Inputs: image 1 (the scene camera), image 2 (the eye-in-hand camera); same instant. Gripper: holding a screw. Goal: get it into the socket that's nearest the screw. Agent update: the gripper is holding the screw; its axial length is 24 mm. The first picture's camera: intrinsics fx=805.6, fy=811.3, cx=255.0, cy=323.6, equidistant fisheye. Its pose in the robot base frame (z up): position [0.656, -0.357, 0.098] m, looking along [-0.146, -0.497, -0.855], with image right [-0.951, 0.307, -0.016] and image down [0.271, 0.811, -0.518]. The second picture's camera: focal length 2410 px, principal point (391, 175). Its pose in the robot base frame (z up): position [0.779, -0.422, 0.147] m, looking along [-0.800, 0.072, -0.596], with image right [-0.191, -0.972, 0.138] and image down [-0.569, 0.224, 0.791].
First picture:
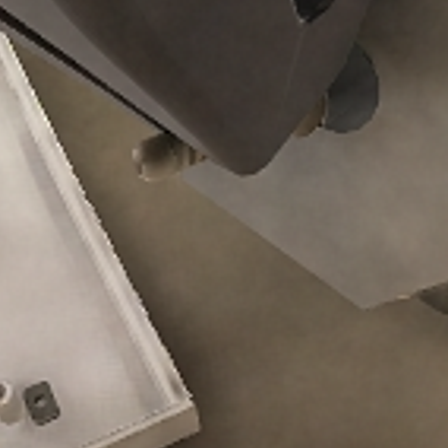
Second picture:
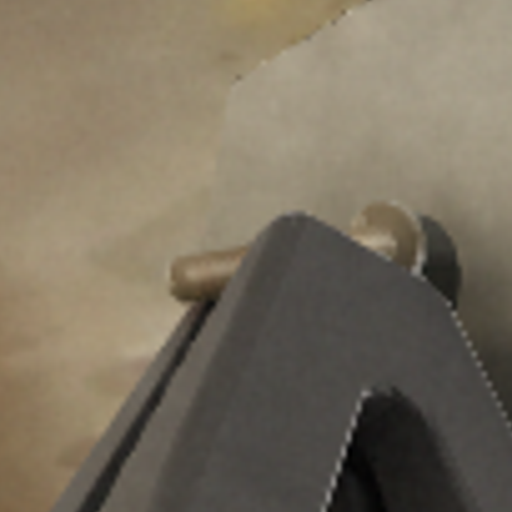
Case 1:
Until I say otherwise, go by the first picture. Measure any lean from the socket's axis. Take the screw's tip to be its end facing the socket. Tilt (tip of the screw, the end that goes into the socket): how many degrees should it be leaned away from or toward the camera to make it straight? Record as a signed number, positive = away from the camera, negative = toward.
-12°
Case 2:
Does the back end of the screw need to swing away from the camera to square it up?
Yes
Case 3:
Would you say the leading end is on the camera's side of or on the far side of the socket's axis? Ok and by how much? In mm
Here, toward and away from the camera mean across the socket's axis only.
Far side, 2.9 mm
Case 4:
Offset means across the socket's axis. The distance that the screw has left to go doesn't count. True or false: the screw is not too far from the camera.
False
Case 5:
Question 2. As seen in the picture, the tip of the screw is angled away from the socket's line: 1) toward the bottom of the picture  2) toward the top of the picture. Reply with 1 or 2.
1
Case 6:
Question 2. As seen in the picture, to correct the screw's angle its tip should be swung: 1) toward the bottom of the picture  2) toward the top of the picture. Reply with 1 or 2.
2
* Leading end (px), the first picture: (302, 100)
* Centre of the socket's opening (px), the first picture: (328, 80)
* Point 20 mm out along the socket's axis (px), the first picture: (191, 172)
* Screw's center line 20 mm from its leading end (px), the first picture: (178, 149)
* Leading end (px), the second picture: (397, 243)
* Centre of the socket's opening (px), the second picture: (405, 284)
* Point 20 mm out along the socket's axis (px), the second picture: (209, 254)
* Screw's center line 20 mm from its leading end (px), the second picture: (217, 274)
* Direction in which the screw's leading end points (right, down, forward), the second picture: [0.60, -0.08, 0.79]
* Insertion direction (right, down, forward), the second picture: [0.67, 0.13, 0.73]
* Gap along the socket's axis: 1.3 mm
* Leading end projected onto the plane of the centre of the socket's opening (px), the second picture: (409, 245)
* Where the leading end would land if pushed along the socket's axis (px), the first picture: (310, 95)
